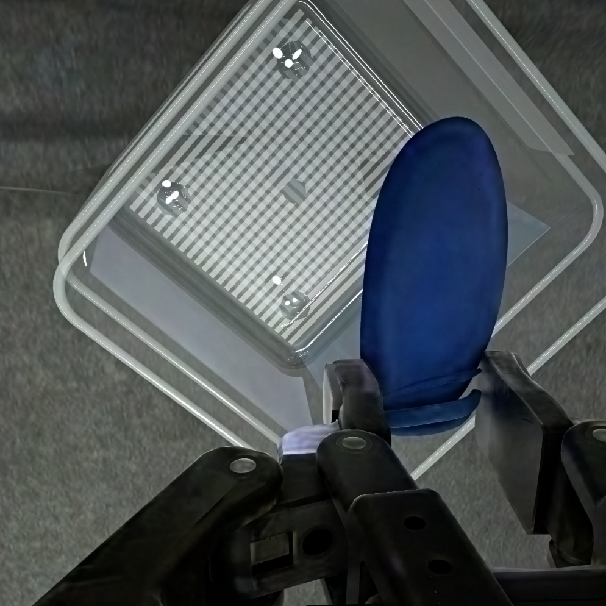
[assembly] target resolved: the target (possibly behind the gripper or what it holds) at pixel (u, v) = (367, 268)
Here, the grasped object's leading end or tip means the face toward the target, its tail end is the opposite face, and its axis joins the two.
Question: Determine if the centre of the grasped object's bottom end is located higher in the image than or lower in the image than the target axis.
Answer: Lower
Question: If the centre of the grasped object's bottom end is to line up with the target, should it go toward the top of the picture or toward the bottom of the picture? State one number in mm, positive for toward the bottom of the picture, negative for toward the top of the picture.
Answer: -0.9
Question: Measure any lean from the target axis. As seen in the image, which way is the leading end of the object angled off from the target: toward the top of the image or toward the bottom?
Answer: bottom
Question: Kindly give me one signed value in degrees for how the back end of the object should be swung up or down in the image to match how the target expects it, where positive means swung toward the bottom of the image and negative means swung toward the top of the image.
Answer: +7°
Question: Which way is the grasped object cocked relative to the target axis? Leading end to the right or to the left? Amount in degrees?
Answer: Right, 8°
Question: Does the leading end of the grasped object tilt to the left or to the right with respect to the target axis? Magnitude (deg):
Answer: Right, 8°
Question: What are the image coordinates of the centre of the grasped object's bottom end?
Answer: (432, 285)
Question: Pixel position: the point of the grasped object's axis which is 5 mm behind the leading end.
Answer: (438, 291)
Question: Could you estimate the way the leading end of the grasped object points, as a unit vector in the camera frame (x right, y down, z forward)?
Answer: [0.01, -0.34, 0.94]
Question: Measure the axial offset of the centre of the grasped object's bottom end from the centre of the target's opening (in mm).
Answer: 10.1 mm
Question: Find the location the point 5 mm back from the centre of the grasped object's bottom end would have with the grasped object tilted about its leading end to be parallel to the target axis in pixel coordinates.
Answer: (441, 294)
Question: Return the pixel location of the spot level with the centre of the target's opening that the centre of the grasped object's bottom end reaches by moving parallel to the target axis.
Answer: (415, 270)
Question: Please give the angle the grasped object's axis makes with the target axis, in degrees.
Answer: 10°
